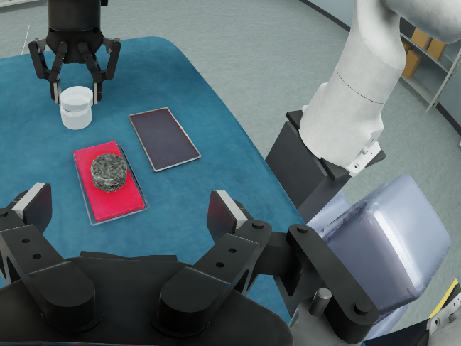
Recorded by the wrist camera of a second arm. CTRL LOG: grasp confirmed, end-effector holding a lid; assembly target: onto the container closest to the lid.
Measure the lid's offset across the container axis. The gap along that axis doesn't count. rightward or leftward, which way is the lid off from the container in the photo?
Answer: rightward

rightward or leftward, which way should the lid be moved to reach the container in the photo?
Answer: leftward

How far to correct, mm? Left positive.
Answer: 4.2 mm
